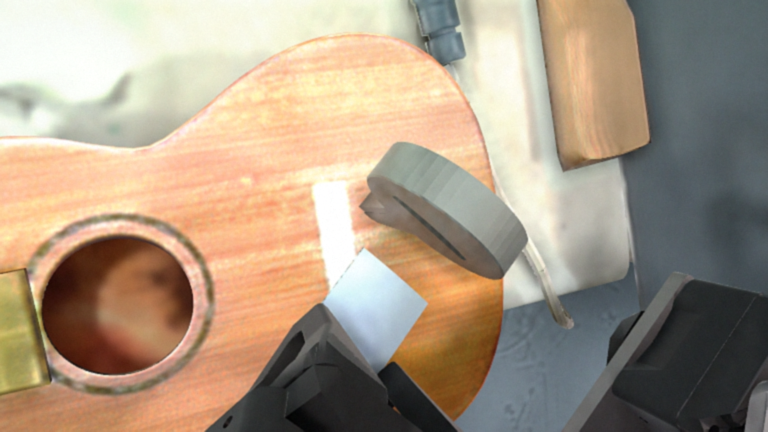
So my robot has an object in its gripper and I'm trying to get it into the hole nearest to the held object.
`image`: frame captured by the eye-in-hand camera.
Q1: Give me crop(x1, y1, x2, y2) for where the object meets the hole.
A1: crop(260, 150, 520, 410)
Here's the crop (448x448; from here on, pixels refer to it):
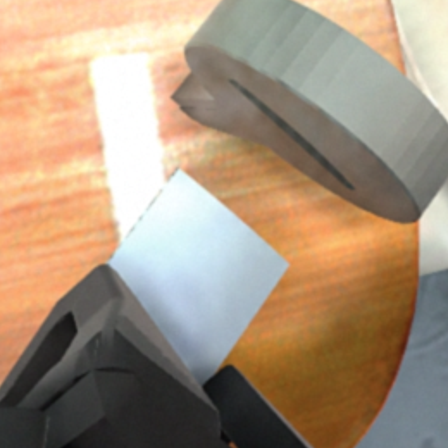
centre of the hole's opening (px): (296, 137)
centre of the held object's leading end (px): (235, 217)
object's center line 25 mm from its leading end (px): (166, 312)
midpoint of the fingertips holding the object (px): (150, 337)
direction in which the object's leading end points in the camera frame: [0.58, -0.77, 0.25]
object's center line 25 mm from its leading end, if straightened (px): (164, 311)
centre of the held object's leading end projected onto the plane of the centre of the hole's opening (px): (292, 141)
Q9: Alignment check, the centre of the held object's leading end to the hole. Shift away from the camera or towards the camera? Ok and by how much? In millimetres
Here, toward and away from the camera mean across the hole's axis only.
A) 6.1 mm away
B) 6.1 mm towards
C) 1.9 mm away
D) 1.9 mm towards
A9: B
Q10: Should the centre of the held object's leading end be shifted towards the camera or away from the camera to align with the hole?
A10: towards
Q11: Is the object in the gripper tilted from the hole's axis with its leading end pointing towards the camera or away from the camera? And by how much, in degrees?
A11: away, 4.2 degrees
